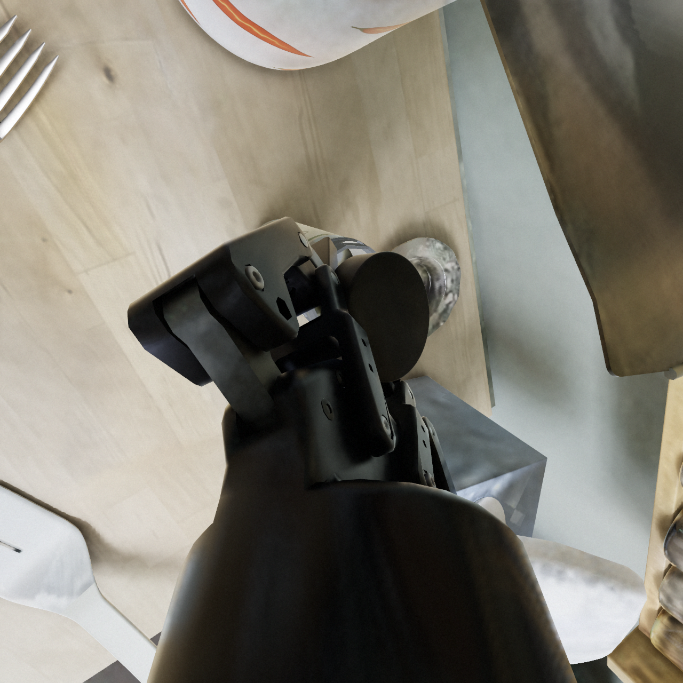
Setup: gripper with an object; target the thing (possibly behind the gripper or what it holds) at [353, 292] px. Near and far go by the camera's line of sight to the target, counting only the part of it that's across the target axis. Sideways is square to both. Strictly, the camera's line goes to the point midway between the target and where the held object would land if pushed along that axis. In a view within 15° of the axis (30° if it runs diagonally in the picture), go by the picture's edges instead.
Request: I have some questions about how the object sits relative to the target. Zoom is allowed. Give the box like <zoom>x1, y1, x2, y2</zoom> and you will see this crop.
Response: <zoom>170, 200, 450, 480</zoom>
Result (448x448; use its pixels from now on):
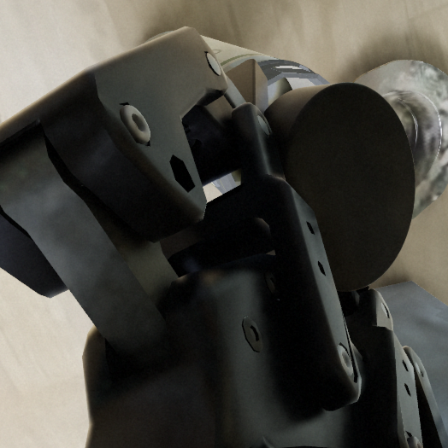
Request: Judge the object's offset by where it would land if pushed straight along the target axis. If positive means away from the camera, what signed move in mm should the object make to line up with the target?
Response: +6 mm
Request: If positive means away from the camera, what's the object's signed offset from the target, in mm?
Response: -6 mm
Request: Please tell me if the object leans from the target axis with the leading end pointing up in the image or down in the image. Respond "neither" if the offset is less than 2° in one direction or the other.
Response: Down
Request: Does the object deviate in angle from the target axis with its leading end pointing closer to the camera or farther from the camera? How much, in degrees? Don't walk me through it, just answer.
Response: Closer, 9°
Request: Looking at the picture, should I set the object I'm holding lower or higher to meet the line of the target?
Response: higher
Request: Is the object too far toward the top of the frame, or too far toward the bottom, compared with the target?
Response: Too far toward the bottom
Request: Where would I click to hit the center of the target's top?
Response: (293, 147)
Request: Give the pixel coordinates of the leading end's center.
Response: (314, 187)
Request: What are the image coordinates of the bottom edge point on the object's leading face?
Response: (290, 283)
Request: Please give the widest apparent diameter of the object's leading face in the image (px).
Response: 199 px
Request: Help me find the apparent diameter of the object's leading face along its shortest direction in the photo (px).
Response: 136 px
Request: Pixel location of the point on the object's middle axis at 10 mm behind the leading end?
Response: (344, 187)
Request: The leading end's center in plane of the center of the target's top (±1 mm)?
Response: No
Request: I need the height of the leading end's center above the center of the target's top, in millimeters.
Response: 28 mm
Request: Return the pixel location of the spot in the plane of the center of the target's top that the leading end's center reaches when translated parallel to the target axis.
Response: (266, 159)
